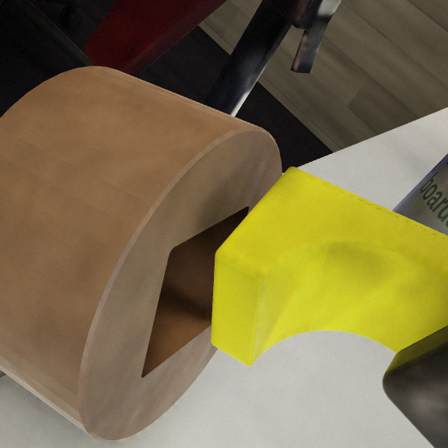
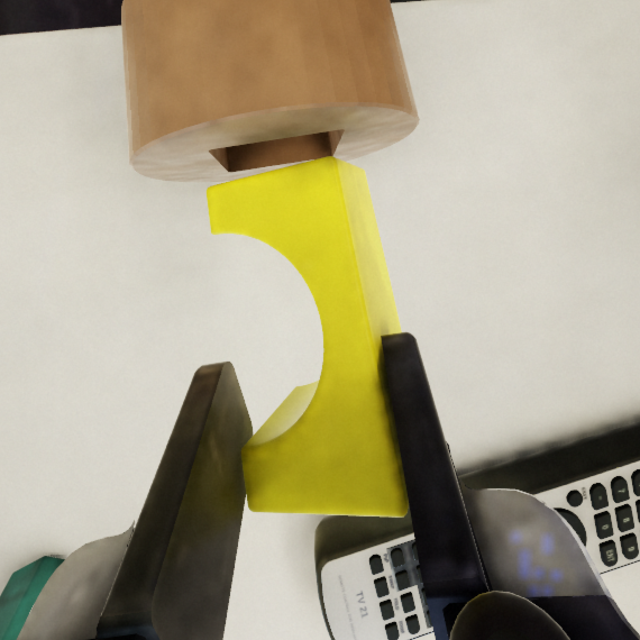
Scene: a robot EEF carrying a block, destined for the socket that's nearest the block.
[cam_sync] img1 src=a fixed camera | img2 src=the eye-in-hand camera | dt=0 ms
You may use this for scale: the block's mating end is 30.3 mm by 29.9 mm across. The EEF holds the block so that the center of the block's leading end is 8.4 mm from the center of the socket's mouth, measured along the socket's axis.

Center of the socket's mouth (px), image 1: [197, 289]
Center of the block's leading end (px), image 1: [248, 254]
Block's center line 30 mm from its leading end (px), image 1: [384, 323]
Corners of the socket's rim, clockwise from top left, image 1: [170, 249], [250, 204], [217, 319], [139, 381]
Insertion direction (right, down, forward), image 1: [-0.81, -0.41, 0.43]
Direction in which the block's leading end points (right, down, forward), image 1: [-0.81, -0.41, 0.41]
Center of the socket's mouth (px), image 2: [279, 153]
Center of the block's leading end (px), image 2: [291, 175]
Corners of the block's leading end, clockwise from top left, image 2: [203, 185], [333, 153], [364, 167], [263, 190]
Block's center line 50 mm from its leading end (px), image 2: [333, 412]
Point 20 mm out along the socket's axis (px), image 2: [291, 228]
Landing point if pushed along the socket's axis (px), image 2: [286, 141]
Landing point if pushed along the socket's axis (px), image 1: [215, 238]
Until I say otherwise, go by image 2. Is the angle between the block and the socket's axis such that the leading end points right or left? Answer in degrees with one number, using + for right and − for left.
-1
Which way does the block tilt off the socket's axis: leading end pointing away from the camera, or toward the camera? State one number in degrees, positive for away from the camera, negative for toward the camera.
-1
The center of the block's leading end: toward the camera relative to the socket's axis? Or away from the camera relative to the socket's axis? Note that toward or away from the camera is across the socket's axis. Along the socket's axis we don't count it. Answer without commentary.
Toward
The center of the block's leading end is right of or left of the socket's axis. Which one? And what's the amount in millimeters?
Right, 2 mm
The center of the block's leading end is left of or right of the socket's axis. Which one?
Right
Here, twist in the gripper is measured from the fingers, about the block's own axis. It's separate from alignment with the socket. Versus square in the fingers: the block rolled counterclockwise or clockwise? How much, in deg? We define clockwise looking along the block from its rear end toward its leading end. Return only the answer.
Counterclockwise, 12°
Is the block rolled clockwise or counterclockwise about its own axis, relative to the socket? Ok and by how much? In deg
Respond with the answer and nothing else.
Counterclockwise, 22°
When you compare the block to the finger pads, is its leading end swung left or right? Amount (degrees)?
0°
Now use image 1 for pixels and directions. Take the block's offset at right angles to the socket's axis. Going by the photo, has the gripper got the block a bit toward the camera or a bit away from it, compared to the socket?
A bit toward the camera, 5 mm.
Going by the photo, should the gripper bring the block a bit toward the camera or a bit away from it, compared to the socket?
A bit away from the camera, 5 mm.
